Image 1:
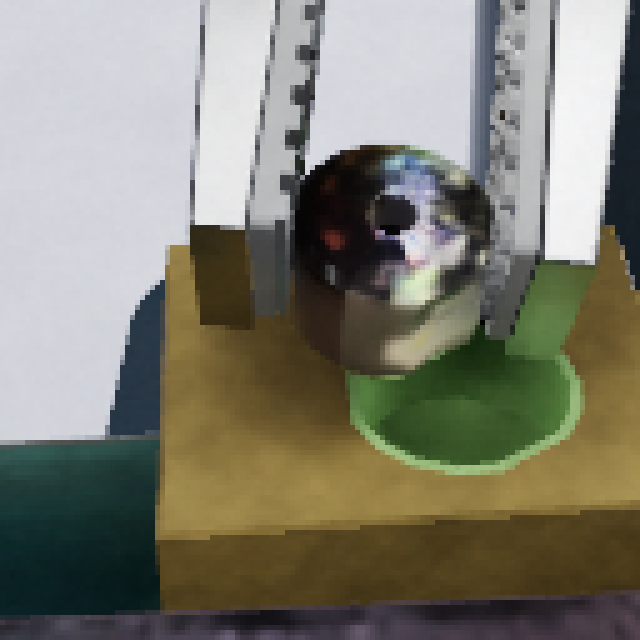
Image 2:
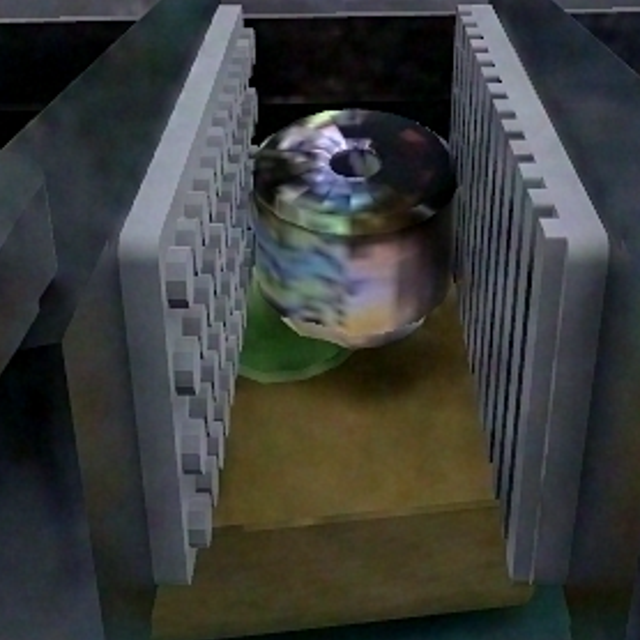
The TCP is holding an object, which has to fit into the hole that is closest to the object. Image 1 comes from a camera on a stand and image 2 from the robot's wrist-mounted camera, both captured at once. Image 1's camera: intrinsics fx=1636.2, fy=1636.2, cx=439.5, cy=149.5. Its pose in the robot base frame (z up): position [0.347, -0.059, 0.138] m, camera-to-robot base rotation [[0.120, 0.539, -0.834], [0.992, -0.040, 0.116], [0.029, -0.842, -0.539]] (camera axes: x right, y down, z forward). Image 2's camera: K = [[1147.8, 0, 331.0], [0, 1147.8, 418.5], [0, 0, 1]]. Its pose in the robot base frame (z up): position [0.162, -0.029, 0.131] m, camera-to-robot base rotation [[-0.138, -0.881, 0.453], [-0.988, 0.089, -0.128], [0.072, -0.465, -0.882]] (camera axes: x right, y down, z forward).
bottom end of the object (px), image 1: x=380, y=321
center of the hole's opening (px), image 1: x=462, y=389
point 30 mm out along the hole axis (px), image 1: x=475, y=125
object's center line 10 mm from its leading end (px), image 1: x=388, y=259
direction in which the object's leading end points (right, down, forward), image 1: [-0.10, 0.66, 0.74]
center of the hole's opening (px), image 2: x=270, y=284
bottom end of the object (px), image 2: x=353, y=306
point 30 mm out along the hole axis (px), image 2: x=279, y=70
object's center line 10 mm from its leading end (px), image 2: x=354, y=224
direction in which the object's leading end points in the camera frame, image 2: [0.01, 0.69, 0.73]
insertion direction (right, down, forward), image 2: [-0.07, 0.47, 0.88]
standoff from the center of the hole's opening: 4.0 mm
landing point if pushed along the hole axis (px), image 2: x=350, y=328
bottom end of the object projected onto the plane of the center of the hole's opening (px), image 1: x=380, y=353

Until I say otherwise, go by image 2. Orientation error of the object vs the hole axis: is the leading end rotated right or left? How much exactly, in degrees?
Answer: 6 deg right

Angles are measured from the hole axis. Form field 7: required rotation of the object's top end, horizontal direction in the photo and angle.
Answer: Right, 6°

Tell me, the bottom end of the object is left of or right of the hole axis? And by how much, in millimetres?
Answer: 8.6 mm right

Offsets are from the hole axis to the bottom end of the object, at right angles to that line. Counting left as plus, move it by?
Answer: 8.6 mm

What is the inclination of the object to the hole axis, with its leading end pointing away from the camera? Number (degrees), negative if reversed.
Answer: -15

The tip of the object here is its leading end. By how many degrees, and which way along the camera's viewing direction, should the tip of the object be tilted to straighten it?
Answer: 15° away from the camera

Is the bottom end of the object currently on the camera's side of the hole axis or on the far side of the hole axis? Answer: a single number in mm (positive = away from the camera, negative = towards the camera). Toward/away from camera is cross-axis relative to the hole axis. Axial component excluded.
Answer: -4.3

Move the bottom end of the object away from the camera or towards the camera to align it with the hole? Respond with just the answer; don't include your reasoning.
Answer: away

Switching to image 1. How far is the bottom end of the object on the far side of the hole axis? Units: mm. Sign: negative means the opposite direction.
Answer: 5.0
